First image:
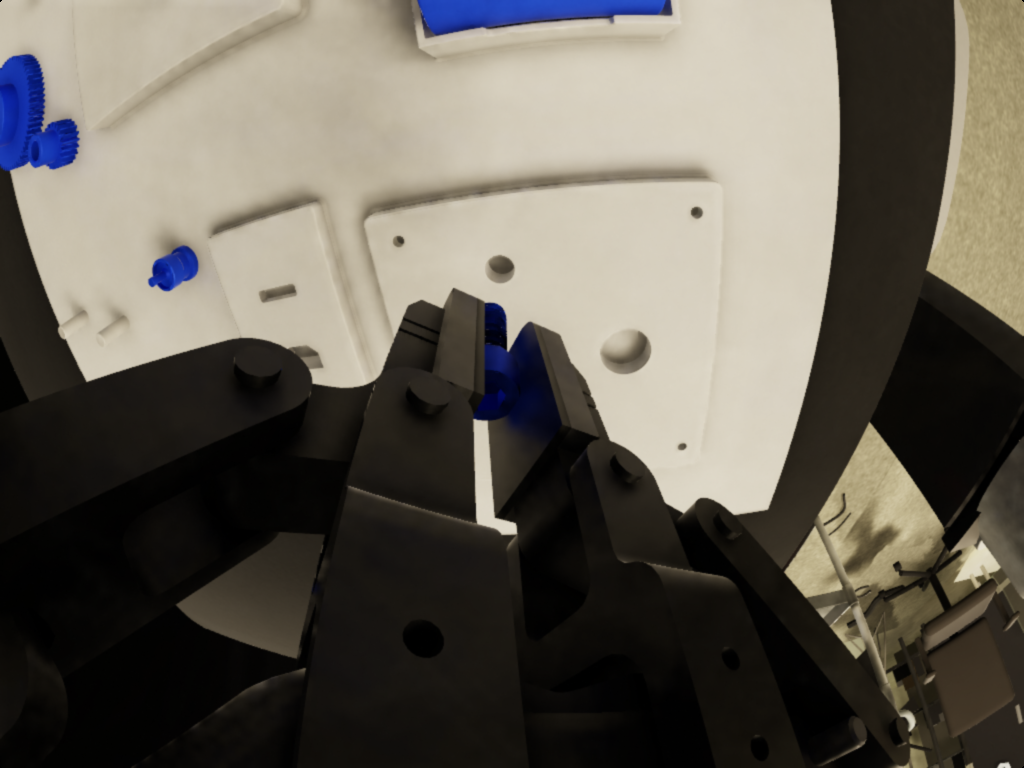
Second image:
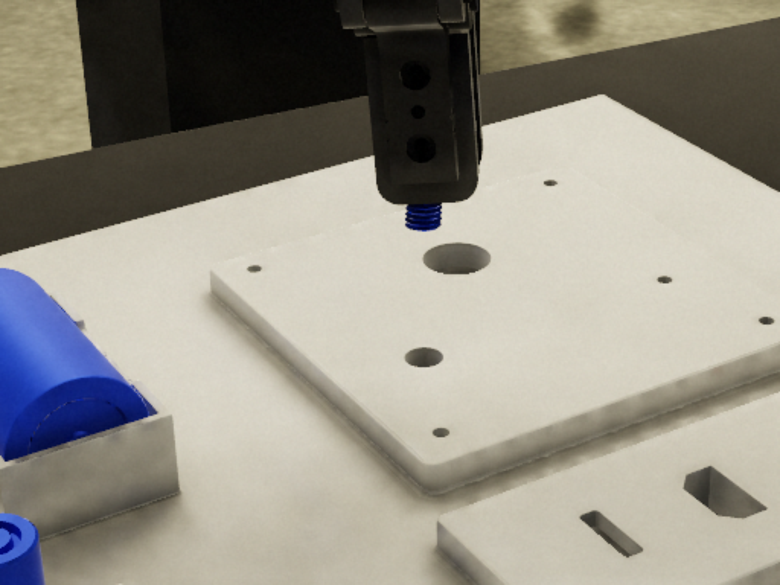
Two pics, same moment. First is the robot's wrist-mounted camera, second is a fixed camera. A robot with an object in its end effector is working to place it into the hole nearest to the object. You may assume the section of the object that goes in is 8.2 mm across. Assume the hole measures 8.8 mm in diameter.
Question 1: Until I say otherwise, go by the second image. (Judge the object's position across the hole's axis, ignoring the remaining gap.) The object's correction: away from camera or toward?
Toward the camera.
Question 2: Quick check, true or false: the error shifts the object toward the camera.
False
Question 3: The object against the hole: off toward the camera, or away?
away
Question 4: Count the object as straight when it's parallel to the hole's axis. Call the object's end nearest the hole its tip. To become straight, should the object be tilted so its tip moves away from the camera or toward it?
It should be tilted so its tip moves away from the camera.
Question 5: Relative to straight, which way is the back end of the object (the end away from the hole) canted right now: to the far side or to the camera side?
Far side
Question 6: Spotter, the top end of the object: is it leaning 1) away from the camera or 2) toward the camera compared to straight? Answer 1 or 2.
1
